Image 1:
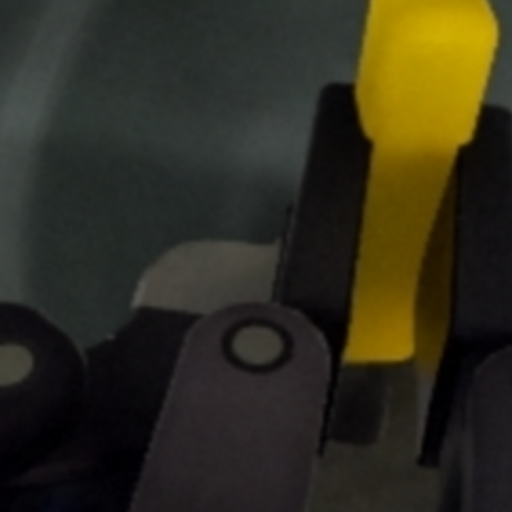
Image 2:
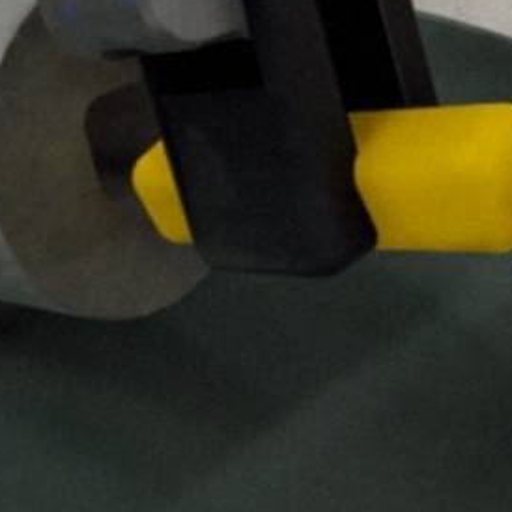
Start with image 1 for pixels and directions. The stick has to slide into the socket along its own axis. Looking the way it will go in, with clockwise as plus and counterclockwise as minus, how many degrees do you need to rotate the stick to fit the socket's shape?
+14°

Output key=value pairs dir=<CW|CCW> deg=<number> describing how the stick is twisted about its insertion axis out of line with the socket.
dir=CCW deg=14

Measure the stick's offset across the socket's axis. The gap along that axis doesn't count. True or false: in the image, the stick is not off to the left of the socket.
True

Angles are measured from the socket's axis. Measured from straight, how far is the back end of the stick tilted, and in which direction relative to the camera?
4°, toward the camera

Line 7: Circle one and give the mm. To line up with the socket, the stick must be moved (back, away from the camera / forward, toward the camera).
Forward, toward the camera, 4.7 mm

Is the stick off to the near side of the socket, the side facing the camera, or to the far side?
far

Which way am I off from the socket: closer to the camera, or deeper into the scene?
Deeper into the scene.

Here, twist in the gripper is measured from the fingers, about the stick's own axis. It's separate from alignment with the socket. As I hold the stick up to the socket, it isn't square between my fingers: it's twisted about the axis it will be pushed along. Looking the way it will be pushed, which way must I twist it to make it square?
Clockwise
